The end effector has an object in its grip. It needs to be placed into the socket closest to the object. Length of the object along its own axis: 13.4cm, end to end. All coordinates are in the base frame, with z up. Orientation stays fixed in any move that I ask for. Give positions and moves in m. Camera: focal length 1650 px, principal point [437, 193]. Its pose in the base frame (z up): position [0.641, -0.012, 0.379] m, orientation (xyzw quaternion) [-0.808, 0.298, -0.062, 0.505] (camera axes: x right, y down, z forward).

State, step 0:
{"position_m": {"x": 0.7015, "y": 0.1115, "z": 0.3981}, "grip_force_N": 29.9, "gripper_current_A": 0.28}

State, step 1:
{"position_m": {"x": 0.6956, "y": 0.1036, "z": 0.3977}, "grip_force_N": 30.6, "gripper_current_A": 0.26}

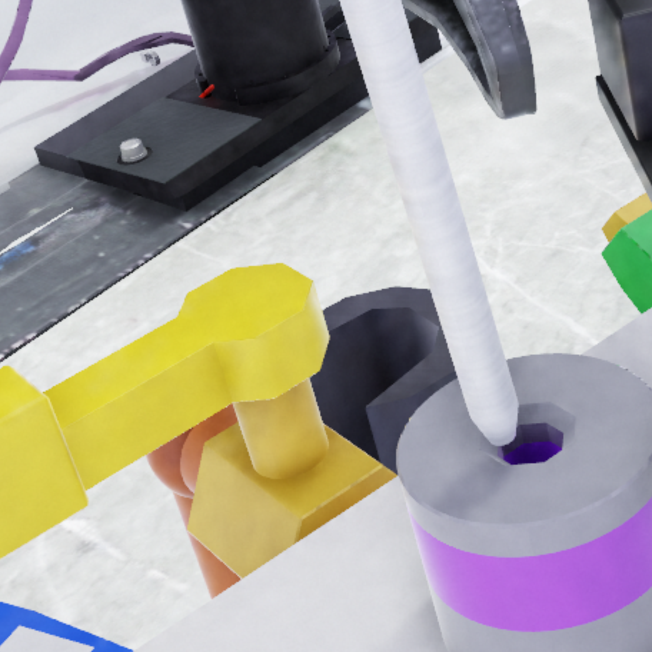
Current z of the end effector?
0.3977 m

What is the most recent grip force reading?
30.6 N

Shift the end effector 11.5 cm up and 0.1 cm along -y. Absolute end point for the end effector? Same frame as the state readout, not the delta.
{"x": 0.6956, "y": 0.1026, "z": 0.5127}

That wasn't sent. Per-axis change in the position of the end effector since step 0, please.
{"x": -0.0059, "y": -0.0079, "z": -0.0004}
